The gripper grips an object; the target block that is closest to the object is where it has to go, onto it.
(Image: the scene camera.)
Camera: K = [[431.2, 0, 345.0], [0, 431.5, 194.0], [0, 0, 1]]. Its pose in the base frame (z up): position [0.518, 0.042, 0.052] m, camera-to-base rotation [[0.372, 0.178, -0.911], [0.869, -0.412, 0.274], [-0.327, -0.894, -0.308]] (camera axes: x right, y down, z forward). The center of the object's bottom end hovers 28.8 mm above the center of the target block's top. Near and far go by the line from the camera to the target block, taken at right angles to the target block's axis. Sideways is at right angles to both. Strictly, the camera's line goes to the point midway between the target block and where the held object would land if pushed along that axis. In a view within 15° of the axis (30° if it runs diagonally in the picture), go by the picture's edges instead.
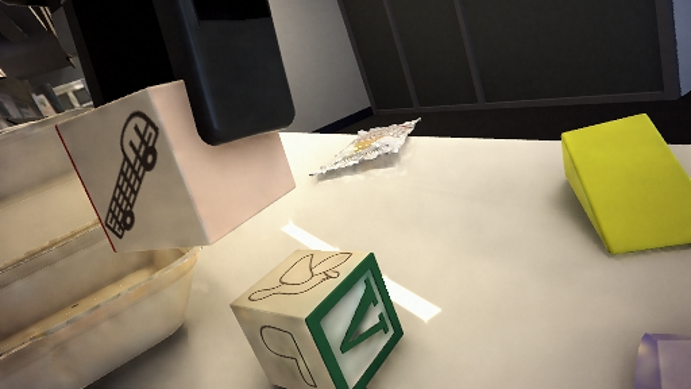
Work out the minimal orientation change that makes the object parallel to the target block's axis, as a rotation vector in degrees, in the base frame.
[3, 1, 0]
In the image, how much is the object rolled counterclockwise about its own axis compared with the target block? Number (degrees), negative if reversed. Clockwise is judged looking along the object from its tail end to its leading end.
10
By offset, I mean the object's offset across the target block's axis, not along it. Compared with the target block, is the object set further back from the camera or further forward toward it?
Further forward
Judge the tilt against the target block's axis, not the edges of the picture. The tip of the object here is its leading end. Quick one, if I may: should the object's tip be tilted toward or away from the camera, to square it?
Away
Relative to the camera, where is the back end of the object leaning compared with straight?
Away from the camera
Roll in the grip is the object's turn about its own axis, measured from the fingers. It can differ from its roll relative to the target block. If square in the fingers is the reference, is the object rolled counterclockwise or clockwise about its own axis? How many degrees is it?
Counterclockwise, 8 degrees
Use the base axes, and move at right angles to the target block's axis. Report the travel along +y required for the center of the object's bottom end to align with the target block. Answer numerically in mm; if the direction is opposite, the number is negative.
15
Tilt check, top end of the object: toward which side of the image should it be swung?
Left
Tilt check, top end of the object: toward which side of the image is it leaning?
Right
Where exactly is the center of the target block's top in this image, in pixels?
[300, 277]
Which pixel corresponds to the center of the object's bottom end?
[209, 219]
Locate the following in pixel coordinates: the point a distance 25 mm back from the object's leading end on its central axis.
[165, 111]
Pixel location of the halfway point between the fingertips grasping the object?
[197, 146]
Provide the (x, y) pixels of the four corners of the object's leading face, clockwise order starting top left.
[114, 254], [208, 201], [298, 187], [212, 246]
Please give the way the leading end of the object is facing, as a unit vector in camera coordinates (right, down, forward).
[0.29, 0.92, 0.27]
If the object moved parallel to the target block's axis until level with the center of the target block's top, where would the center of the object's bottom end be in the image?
[259, 321]
